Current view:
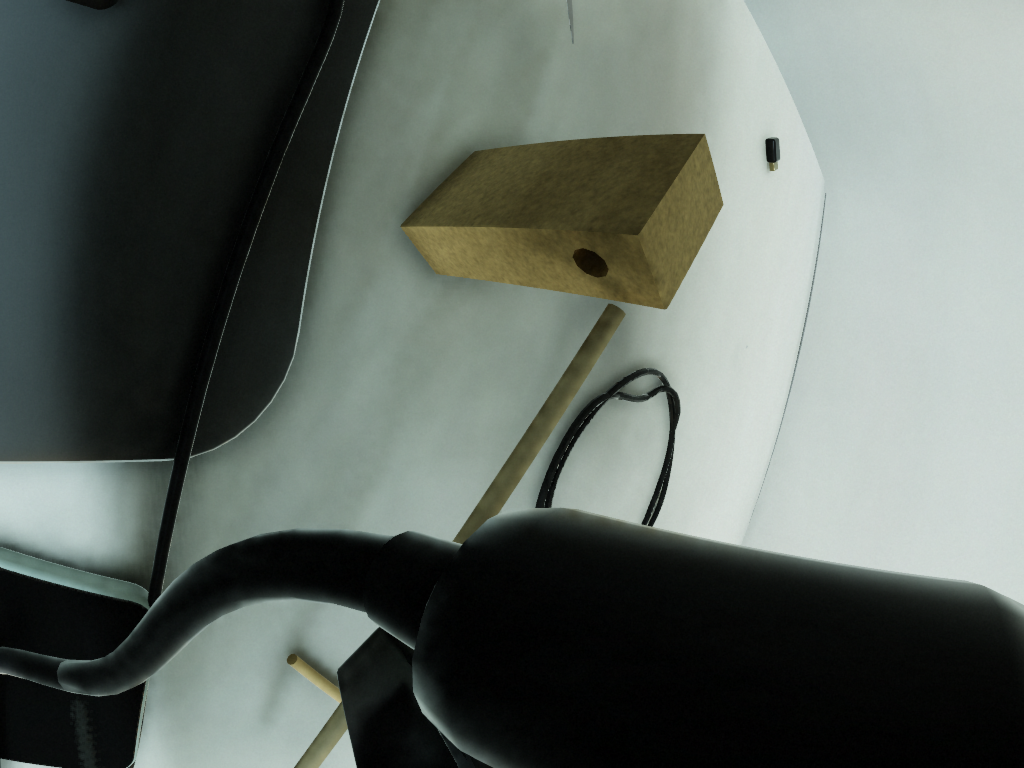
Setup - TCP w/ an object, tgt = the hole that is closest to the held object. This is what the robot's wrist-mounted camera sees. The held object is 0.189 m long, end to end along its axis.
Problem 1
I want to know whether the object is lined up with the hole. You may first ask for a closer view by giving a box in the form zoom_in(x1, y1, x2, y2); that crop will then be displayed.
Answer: zoom_in(490, 210, 770, 490)
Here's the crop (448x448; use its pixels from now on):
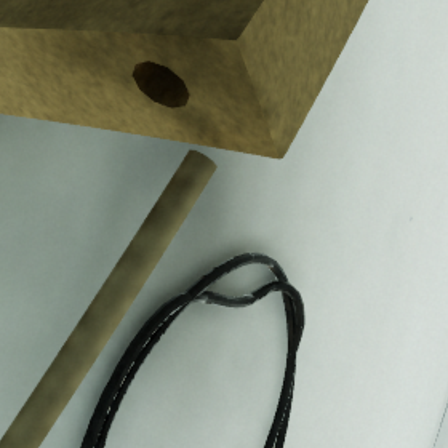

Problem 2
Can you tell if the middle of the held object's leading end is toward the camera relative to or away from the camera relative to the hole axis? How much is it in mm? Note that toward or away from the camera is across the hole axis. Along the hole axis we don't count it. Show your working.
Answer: Leading end at (203, 159), hole at (160, 85)
Gap along the axis ≈ 3.6 mm
Pushed straight in, it lands at (215, 139)
Its miss has a component of 14.8 px away from the camera
Scale that way ≈ 4.25 px/mm
Offset = 14.8 / 4.25 = 3.5 mm
=> Away, 3.5 mm

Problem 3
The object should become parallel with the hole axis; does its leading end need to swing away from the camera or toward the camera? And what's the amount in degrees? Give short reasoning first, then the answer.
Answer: If it were straight, the object would be seen about 59° from end-on
It's seen about 74° from end-on
Its back end leans 74 - 59 = 15° away from the camera, so its leading end points toward the camera
=> Away, 15 degrees

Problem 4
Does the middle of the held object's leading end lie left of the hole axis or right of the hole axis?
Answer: Right

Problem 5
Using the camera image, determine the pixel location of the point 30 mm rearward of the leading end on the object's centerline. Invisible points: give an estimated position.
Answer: (76, 357)

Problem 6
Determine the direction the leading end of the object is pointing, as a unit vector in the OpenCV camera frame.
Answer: [0.55, -0.84, 0.04]

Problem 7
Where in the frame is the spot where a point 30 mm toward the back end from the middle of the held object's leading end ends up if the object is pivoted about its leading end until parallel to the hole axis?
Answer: (80, 349)
